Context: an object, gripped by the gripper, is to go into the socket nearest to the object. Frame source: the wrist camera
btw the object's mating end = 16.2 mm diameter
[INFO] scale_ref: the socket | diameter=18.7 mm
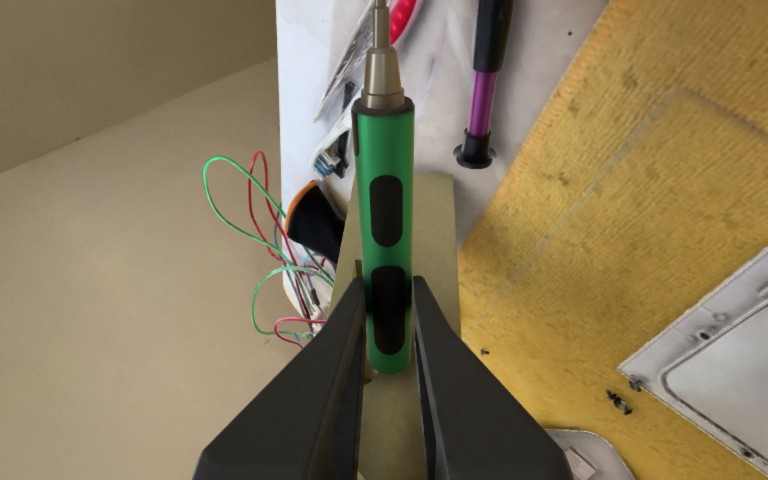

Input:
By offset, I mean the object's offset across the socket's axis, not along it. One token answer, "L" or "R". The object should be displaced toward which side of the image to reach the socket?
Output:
L

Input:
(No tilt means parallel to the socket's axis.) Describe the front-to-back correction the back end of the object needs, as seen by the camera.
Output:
Leaning toward the camera

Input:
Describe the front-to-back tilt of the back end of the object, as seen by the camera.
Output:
Leaning away from the camera
